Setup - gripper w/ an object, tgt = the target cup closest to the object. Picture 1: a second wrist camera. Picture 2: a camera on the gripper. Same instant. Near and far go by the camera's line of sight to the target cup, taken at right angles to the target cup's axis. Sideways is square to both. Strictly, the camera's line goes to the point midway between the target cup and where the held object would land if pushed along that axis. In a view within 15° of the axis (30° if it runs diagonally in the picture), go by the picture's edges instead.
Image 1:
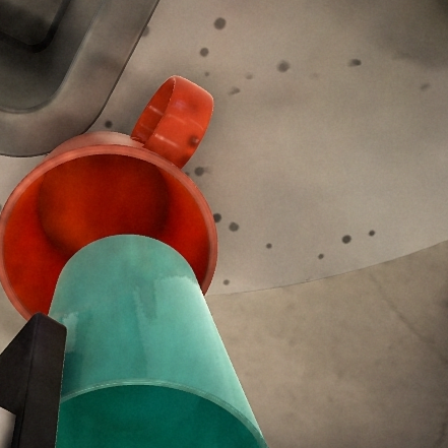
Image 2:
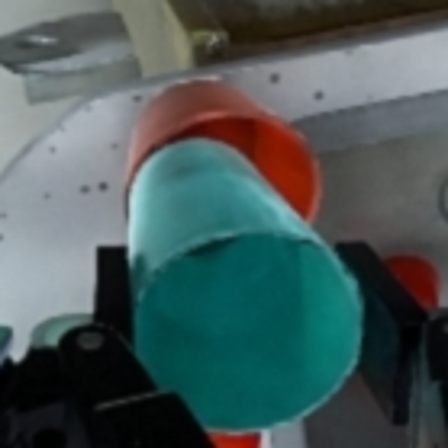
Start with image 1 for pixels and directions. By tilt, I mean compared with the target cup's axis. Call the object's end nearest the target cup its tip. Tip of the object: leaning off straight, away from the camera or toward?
Toward

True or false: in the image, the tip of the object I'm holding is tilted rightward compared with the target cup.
True

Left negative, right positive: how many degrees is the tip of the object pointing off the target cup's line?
2°

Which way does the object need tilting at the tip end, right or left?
Left

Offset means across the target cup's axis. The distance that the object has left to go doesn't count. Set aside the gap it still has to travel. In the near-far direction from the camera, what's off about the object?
It's too far from the camera.

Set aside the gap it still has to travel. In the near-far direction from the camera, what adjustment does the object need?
Move it nearer the camera.

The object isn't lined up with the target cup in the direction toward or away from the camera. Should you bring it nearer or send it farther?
Nearer

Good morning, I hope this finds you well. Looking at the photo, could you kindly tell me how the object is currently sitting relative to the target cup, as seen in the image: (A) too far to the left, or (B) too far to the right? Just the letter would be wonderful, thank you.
B

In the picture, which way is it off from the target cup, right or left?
right
